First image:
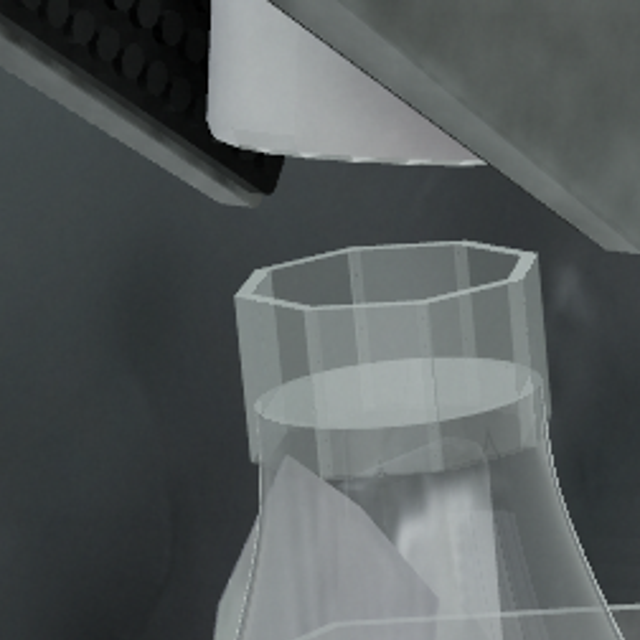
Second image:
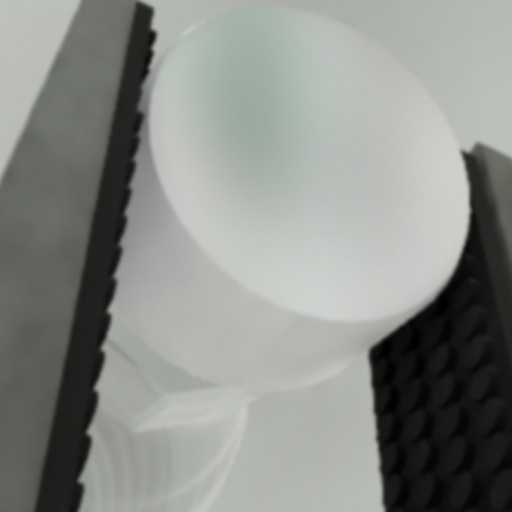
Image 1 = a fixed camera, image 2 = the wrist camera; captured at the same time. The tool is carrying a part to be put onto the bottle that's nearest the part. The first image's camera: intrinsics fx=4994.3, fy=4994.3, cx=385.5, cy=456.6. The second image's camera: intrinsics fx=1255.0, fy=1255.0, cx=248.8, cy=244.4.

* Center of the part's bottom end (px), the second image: x=236, y=242
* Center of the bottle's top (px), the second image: x=194, y=284
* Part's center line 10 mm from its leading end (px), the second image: x=277, y=198

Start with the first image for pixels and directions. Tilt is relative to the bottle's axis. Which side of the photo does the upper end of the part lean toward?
The right.

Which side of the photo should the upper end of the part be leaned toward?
The left.

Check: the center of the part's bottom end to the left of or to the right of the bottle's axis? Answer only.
Right

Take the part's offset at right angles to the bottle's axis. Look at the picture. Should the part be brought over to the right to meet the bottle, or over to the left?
left

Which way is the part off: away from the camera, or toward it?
away

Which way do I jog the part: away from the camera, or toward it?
toward
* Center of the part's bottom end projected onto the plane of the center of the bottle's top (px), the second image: x=204, y=274
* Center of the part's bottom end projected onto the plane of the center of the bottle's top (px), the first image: x=401, y=270
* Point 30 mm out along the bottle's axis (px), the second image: x=292, y=188
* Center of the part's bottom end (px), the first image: x=391, y=150
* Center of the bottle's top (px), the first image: x=385, y=273

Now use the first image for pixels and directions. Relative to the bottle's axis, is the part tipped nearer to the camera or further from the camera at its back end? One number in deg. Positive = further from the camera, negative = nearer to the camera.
6

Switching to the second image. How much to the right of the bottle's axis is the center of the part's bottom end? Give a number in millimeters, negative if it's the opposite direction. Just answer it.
1.1
